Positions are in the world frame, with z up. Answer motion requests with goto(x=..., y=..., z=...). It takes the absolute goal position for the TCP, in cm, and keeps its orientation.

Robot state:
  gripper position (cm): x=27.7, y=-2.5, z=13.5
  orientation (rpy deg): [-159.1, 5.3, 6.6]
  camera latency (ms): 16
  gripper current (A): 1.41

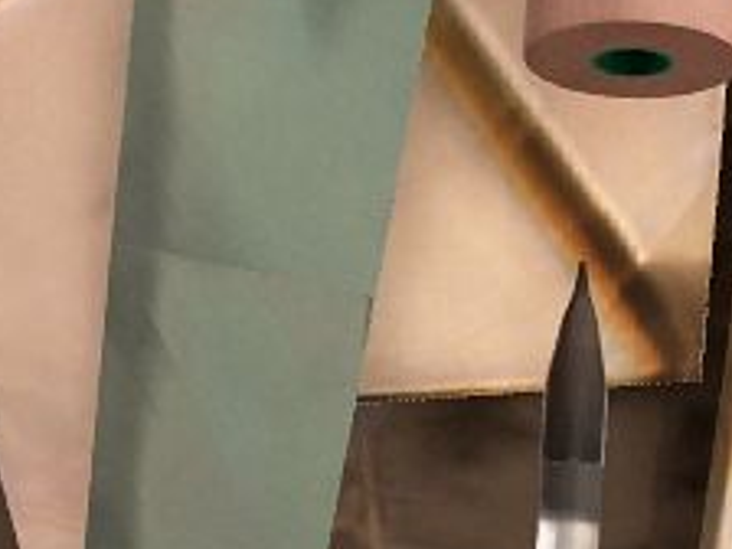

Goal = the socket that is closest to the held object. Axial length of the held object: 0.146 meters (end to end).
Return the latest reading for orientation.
[-159.1, 5.3, 6.6]
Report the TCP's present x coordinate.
27.7 cm
